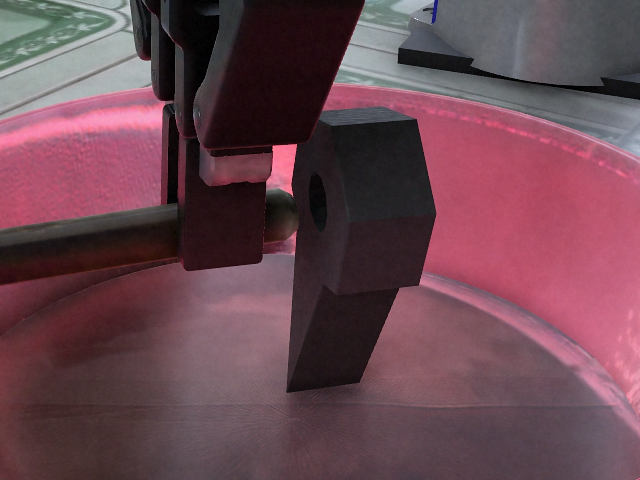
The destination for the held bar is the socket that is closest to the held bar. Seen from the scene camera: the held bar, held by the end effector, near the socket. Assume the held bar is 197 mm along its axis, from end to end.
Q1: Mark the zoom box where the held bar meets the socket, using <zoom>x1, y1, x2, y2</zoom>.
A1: <zoom>180, 120, 440, 380</zoom>
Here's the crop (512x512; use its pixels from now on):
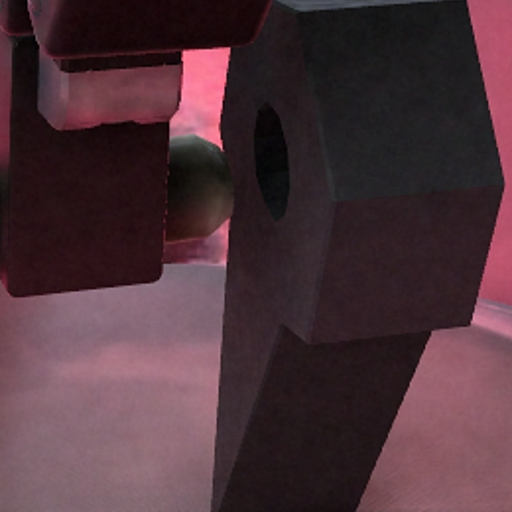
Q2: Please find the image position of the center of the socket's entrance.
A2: [271, 162]
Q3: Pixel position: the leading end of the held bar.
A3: [232, 181]
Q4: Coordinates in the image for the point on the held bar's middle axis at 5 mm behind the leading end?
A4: [199, 186]
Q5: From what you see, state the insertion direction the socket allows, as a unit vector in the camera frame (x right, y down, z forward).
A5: [0.95, -0.10, 0.29]
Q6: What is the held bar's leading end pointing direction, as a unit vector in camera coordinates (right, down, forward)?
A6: [0.94, -0.15, 0.29]
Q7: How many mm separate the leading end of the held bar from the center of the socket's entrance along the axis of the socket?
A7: 6.2 mm
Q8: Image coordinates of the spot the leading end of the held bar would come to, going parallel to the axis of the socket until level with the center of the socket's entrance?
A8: [274, 177]
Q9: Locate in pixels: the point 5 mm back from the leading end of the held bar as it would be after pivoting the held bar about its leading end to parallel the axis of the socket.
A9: [199, 184]
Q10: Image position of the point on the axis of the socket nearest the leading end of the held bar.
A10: [229, 166]
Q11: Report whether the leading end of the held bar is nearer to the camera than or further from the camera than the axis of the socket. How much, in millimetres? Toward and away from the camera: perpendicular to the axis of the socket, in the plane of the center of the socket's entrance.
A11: 0.9 mm nearer
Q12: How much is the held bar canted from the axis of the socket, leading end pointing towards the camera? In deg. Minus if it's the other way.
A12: -0.4
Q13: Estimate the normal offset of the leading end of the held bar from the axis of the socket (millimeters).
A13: 2.4
